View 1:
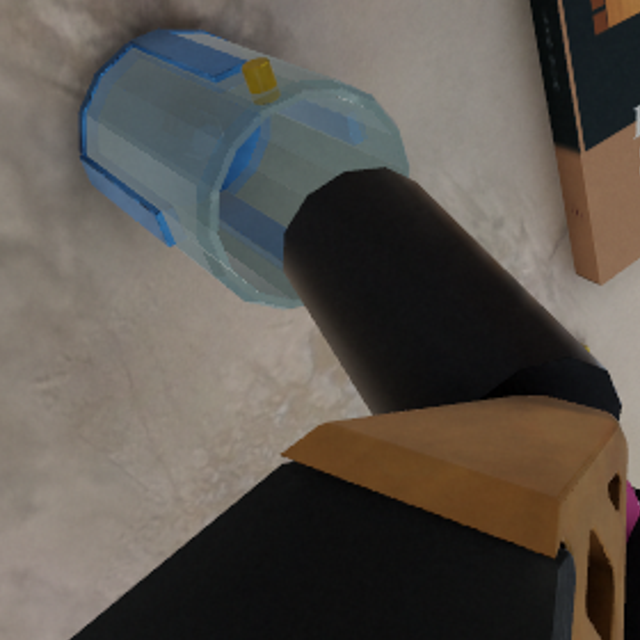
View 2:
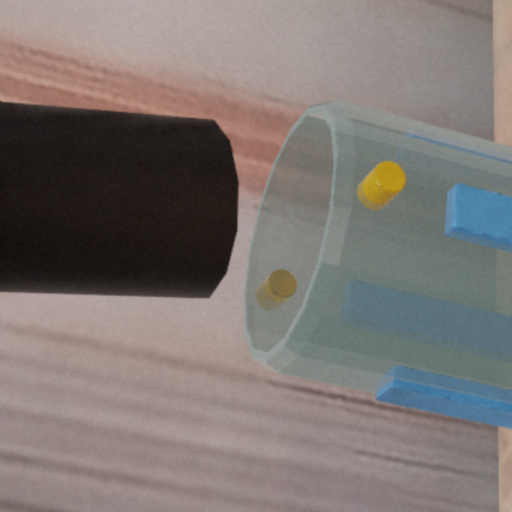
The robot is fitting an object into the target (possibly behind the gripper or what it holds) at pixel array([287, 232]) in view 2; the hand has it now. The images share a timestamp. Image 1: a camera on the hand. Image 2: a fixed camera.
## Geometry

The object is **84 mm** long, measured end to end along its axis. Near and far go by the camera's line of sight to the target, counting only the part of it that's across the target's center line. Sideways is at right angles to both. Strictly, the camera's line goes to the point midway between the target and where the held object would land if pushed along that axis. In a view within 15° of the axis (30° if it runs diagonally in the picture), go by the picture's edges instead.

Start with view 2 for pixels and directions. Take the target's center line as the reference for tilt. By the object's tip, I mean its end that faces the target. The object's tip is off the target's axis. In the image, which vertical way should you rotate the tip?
Down

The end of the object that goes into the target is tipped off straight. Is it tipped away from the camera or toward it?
away

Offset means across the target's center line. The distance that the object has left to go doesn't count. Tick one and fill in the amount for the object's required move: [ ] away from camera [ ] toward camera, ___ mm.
Away from camera, 3.6 mm
